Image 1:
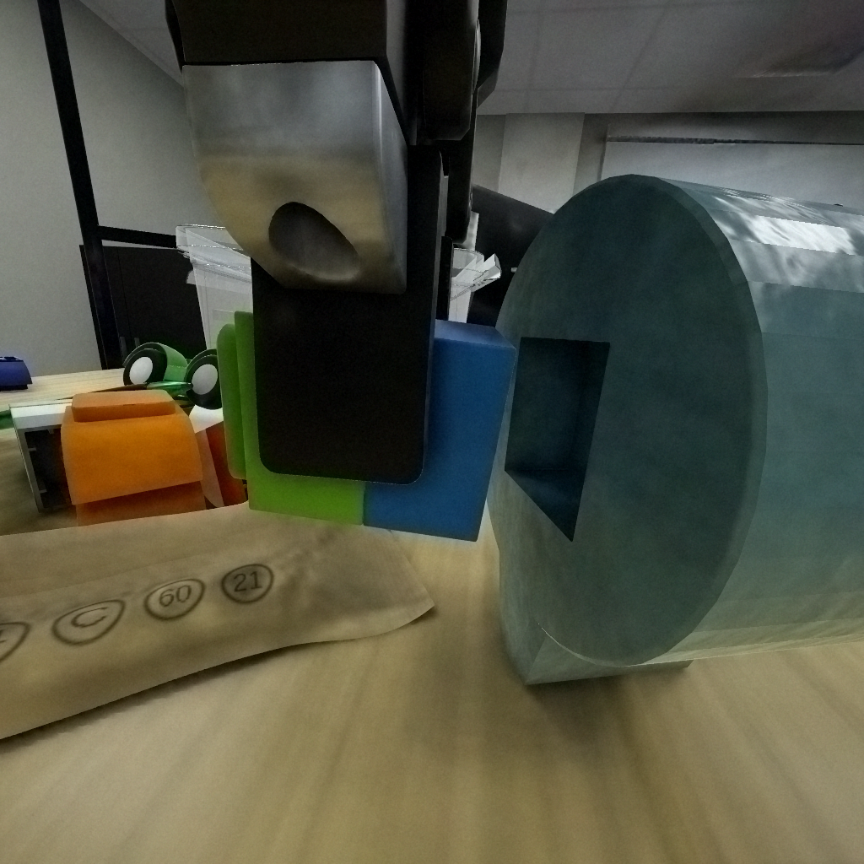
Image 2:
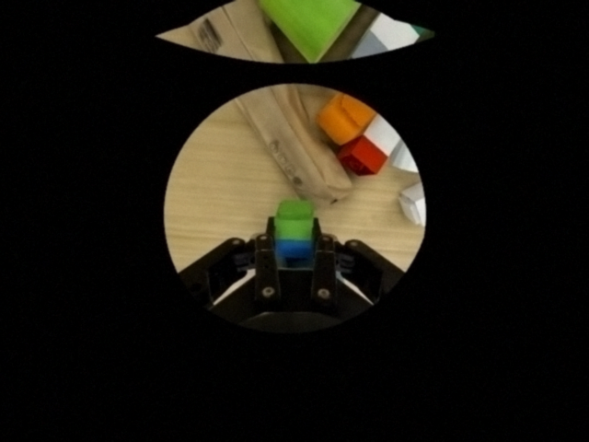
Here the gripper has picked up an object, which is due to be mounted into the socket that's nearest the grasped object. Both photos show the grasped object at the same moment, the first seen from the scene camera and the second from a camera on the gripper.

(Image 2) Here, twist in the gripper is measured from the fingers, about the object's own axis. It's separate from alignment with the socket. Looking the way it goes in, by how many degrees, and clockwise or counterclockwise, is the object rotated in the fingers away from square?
It's rotated 6° clockwise away from square.
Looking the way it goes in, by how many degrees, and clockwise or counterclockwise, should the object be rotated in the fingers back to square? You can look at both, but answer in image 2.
It should be rotated 6° counterclockwise back to square.
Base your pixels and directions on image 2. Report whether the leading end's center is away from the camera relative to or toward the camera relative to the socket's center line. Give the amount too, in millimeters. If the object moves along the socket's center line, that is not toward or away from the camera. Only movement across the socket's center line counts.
0.4 mm toward
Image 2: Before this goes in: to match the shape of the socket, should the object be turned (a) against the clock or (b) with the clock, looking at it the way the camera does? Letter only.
a
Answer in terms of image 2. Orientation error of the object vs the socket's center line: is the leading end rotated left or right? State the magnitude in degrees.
11° left
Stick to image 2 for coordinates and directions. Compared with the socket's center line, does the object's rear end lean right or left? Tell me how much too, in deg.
11° right
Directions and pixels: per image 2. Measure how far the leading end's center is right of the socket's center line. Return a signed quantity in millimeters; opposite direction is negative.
-0.5
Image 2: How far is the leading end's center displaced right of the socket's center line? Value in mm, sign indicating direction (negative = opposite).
-0.5
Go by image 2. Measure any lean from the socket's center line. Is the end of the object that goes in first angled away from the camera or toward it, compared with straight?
away
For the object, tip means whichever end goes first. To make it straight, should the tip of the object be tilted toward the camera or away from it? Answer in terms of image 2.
The tip should be tilted 5° toward the camera.
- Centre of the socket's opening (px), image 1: (542, 423)
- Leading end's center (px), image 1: (487, 420)
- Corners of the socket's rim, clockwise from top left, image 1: (520, 336), (610, 341), (572, 543), (504, 469)
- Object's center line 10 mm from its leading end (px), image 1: (434, 413)
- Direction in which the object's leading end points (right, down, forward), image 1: [0.99, 0.14, -0.01]
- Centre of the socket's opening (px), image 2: (298, 256)
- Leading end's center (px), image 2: (295, 247)
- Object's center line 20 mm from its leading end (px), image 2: (295, 229)
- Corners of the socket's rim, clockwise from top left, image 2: (283, 250), (313, 244), (316, 263), (281, 270)
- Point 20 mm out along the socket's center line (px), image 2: (294, 239)
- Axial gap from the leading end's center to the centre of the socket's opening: 11.6 mm
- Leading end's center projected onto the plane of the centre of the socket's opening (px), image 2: (298, 256)
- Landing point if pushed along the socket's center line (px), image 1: (544, 422)
